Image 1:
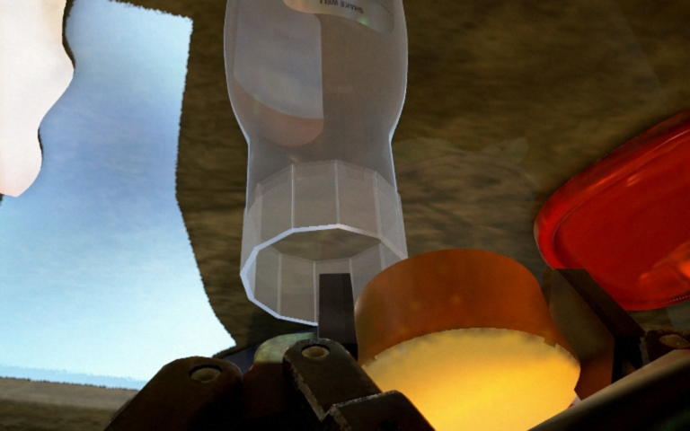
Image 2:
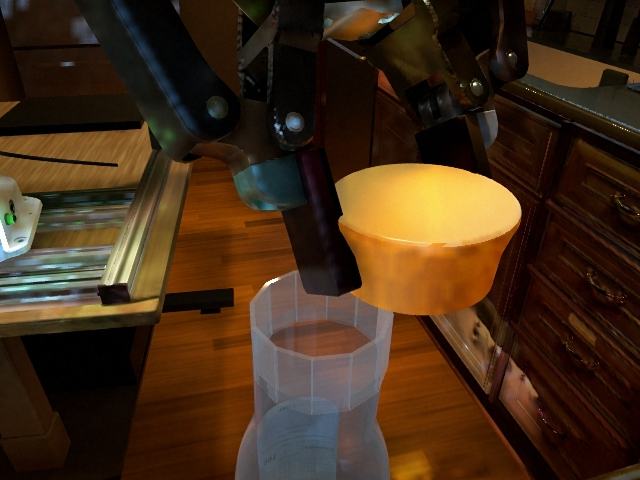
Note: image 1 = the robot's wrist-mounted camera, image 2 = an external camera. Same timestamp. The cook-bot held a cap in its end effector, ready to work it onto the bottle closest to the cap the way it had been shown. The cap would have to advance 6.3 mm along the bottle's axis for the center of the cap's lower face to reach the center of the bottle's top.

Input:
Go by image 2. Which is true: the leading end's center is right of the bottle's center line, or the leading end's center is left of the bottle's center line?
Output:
right
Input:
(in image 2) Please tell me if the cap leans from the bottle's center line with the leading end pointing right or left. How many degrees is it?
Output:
right, 2°
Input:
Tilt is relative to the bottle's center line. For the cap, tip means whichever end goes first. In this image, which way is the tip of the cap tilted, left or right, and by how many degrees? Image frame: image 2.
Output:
Right, 2 degrees
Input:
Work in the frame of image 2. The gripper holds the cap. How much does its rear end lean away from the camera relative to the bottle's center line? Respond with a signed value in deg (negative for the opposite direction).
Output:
2
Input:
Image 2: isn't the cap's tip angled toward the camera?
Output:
yes
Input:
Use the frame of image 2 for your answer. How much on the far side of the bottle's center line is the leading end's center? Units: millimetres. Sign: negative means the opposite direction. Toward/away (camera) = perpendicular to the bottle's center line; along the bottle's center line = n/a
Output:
14.1
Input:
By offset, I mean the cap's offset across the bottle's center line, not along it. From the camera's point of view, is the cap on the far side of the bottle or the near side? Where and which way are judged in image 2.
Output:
The far side
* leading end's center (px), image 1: [447, 309]
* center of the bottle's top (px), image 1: [326, 278]
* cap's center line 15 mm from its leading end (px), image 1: [456, 363]
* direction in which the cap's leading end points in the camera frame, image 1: [-0.03, -0.72, 0.70]
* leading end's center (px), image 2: [413, 269]
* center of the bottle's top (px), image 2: [320, 307]
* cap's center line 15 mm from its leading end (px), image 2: [416, 224]
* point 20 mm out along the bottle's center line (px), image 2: [321, 248]
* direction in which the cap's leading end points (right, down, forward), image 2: [0.02, 0.87, 0.49]
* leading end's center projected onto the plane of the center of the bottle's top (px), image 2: [411, 286]
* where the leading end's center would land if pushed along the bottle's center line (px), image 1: [443, 288]
